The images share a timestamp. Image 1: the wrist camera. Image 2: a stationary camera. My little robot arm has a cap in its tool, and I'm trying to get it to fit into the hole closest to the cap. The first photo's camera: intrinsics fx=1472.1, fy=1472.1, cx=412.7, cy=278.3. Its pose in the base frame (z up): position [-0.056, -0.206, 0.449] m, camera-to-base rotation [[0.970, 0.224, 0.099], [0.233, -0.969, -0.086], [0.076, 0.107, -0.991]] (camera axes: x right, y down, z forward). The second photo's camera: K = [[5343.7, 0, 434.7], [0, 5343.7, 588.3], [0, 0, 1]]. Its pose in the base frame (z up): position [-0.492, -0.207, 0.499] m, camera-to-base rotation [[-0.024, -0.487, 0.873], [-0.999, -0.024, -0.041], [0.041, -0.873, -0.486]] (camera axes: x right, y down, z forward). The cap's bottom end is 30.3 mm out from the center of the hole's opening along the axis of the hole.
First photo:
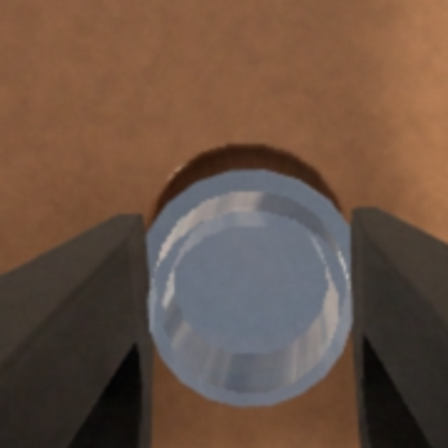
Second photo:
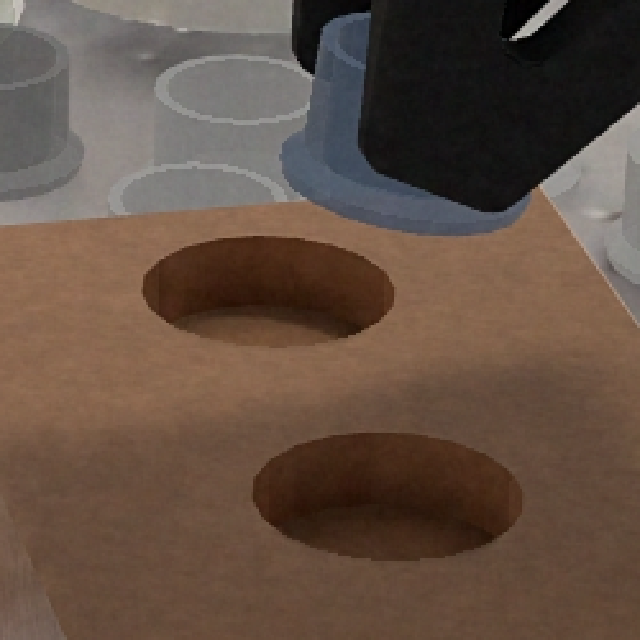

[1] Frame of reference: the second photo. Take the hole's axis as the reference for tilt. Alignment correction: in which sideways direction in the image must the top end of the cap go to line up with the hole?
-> Left
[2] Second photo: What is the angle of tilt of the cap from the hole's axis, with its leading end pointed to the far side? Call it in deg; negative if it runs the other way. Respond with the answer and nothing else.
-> -3.8
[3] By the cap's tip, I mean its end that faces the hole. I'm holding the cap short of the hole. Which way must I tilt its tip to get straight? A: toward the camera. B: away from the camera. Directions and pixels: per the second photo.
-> B
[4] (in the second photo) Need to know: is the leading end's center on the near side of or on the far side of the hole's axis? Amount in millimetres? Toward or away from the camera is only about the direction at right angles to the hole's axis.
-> 1.7 mm to the far side
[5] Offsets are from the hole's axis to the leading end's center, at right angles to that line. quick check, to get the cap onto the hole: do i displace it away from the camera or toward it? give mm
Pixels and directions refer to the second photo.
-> toward the camera, 1.7 mm
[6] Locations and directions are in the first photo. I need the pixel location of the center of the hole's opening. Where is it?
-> [246, 245]
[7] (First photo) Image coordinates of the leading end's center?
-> [251, 276]
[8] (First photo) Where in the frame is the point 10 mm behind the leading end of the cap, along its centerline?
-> [251, 302]
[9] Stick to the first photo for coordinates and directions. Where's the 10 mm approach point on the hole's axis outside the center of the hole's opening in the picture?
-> [243, 252]
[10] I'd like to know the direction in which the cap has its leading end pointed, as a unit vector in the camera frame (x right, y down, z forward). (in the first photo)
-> [-0.10, -0.25, 0.96]
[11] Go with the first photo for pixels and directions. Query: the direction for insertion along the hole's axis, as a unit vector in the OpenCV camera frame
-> [-0.08, -0.11, 0.99]
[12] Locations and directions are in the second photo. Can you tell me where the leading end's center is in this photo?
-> [403, 187]
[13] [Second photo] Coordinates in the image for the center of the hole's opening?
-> [387, 494]
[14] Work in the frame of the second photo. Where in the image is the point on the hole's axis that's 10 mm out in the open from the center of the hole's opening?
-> [391, 398]
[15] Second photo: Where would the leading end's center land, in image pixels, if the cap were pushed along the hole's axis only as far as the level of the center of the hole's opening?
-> [390, 486]
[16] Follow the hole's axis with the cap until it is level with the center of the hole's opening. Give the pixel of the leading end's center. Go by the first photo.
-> [259, 250]
